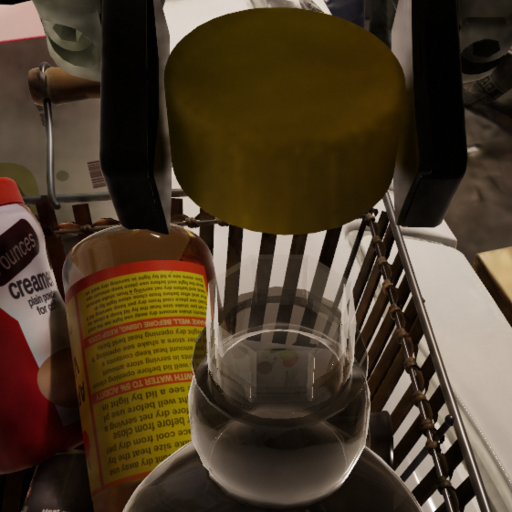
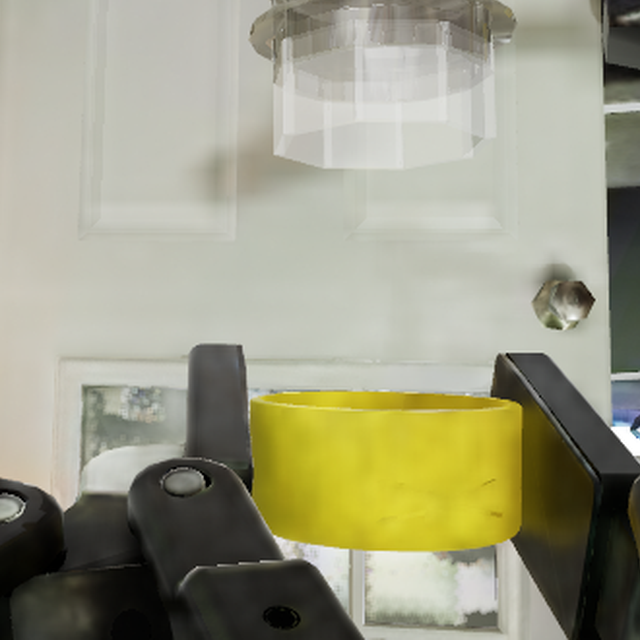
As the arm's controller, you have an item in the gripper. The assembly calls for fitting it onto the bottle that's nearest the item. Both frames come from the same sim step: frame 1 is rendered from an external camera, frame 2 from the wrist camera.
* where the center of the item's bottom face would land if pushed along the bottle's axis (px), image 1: (283, 307)
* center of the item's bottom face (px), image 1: (284, 157)
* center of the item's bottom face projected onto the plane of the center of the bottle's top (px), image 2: (382, 150)
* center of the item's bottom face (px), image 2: (383, 400)
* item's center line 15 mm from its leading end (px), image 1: (286, 74)
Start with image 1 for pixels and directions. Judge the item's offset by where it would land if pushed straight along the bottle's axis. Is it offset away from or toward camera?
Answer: Toward
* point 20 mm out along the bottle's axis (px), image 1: (281, 216)
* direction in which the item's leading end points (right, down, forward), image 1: [-0.07, 0.64, 0.76]
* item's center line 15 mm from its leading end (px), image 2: (383, 518)
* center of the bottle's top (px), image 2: (381, 147)
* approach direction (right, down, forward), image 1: [-0.06, 0.72, 0.70]
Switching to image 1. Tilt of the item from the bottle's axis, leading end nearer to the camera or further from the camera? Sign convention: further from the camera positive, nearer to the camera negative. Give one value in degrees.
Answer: 6
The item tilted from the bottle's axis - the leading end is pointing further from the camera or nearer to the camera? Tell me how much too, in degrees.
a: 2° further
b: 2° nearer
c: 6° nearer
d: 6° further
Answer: d
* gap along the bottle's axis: 33 mm
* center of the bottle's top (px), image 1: (281, 301)
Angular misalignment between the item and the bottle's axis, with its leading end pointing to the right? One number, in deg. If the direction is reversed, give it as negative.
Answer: -1
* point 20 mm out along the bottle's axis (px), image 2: (382, 299)
